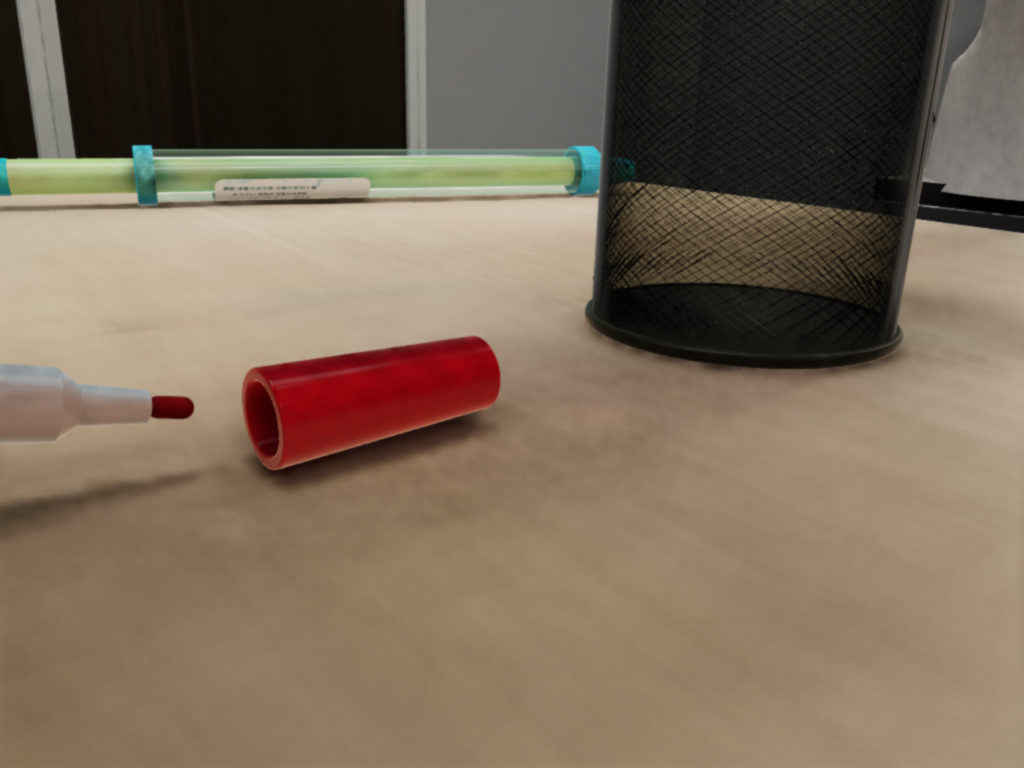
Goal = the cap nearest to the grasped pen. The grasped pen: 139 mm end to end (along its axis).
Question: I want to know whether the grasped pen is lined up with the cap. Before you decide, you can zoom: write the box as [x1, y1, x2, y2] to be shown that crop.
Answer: [0, 130, 390, 520]
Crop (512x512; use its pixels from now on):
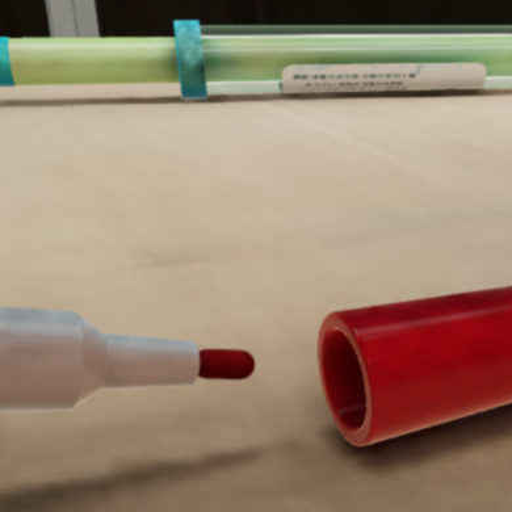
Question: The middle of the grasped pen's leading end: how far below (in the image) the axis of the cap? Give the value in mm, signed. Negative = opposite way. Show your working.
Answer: Leading end at x=253, y=364, cap at x=343, y=380
Gap along the axis ≈ 8.3 mm
Pushed straight in, it lands at x=319, y=351
Its miss has a component of 32.8 px up in the image
Scale that way ≈ 8.09 px/mm
Offset = 32.8 / 8.09 = 4.1 mm
So: -4.1
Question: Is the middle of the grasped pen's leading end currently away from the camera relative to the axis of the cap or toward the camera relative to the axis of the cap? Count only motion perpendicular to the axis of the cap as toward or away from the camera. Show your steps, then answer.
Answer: Leading end at x=253, y=364, cap at x=343, y=380
Gap along the axis ≈ 8.3 mm
Pushed straight in, it lands at x=319, y=351
Its miss has a component of 16.9 px away from the camera
Scale that way ≈ 2.85 px/mm
Offset = 16.9 / 2.85 = 5.9 mm
So: away
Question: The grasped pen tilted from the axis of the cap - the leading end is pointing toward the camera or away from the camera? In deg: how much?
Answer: away, 4°
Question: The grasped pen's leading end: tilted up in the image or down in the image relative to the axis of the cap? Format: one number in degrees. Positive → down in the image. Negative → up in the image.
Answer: 13
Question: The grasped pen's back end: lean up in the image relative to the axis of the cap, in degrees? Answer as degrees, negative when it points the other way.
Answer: 13
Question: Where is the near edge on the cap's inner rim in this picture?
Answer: x=362, y=376
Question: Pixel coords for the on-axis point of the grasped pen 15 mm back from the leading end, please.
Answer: x=120, y=361
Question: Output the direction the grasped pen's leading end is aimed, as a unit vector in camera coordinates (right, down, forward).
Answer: [0.77, 0.04, 0.64]
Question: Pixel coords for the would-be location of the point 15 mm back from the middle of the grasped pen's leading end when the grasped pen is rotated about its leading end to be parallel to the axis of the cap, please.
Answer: x=120, y=391
